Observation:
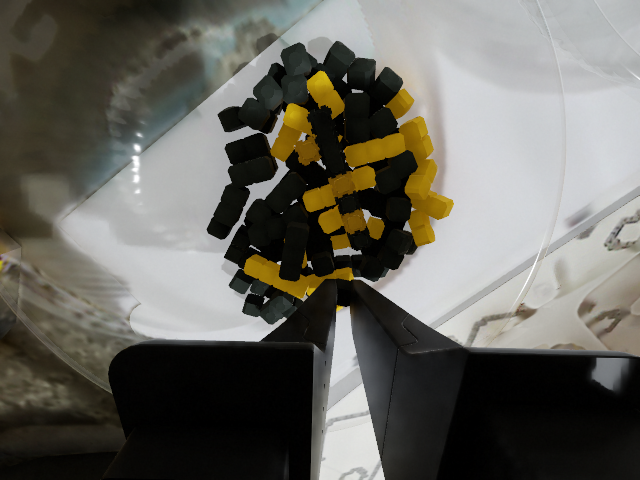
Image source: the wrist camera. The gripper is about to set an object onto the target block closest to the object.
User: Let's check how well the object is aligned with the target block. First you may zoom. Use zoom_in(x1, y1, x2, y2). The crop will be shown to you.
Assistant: zoom_in(300, 210, 410, 320)
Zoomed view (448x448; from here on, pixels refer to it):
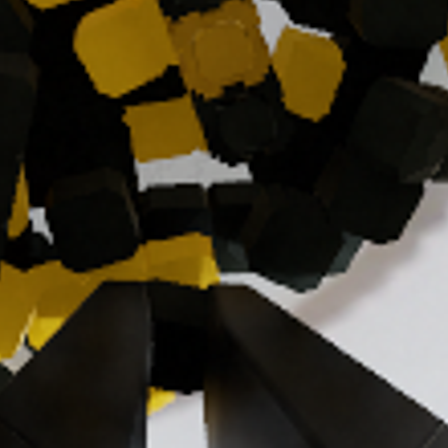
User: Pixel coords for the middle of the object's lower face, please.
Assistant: [169, 315]
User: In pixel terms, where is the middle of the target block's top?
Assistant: [122, 308]
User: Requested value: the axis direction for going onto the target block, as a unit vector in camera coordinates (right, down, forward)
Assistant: [0.00, -0.35, 0.94]
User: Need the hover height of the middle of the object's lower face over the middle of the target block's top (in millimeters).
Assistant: 3.3 mm
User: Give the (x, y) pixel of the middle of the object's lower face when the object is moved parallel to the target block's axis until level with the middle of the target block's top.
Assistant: [167, 299]
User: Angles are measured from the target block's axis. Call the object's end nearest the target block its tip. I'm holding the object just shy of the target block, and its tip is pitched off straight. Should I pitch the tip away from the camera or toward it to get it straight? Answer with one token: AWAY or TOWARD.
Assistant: AWAY
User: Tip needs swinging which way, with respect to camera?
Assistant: Away from the camera.
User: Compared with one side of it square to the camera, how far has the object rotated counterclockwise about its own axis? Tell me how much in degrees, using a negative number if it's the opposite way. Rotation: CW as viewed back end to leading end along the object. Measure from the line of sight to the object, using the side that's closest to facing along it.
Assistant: -21
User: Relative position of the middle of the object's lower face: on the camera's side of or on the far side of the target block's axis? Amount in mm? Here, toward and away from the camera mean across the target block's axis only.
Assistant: Camera's side, 0.5 mm
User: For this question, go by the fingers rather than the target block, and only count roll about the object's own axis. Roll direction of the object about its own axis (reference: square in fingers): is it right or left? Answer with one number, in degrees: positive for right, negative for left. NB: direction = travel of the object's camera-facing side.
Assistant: 13
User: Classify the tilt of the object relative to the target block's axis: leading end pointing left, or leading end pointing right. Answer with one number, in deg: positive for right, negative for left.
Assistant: 1
